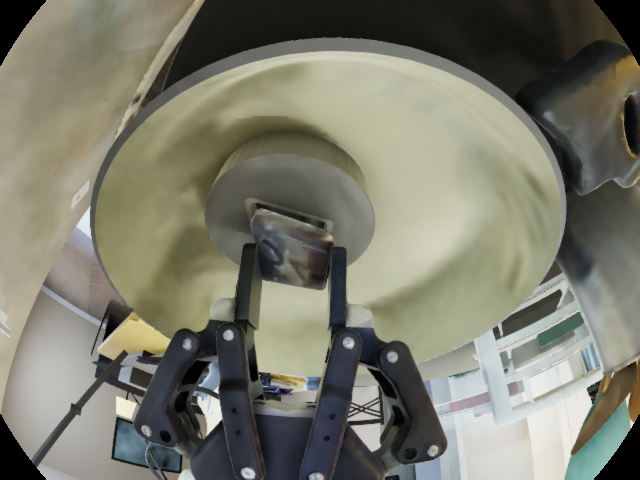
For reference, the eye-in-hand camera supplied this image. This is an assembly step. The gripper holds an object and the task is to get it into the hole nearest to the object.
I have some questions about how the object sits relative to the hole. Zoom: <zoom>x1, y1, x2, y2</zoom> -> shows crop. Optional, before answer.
<zoom>210, 150, 350, 290</zoom>
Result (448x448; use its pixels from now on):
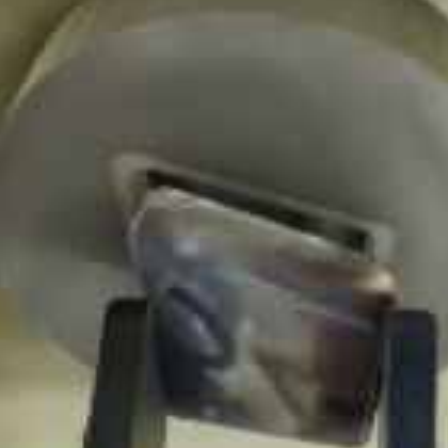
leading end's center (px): [262, 298]
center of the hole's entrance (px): [249, 264]
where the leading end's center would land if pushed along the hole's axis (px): [265, 264]
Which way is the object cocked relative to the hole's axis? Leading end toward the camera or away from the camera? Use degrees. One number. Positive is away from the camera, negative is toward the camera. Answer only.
18
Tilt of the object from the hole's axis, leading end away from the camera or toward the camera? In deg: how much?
away, 18°
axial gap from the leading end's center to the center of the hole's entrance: 8 mm
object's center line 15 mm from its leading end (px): [257, 347]
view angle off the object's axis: 30°
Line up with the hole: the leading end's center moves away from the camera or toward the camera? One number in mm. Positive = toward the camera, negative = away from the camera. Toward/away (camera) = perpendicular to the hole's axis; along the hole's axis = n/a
0
